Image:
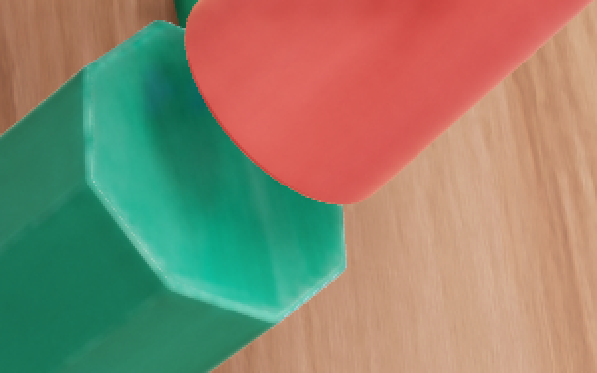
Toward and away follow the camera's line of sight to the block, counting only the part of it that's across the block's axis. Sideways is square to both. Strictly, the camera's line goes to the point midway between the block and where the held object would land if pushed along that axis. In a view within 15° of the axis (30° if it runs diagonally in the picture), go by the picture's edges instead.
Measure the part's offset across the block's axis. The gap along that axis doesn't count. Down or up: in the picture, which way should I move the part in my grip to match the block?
down
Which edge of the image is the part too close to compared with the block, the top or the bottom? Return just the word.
top
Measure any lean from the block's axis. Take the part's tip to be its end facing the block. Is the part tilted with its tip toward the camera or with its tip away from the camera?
It's tilted 10° with its tip toward the camera.
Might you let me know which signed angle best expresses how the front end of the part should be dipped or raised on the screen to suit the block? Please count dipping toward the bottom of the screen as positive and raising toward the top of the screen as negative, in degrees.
-4°
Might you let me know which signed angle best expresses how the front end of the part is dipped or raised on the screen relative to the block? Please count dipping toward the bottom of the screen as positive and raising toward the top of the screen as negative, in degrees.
+4°
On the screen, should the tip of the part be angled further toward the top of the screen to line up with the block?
Yes
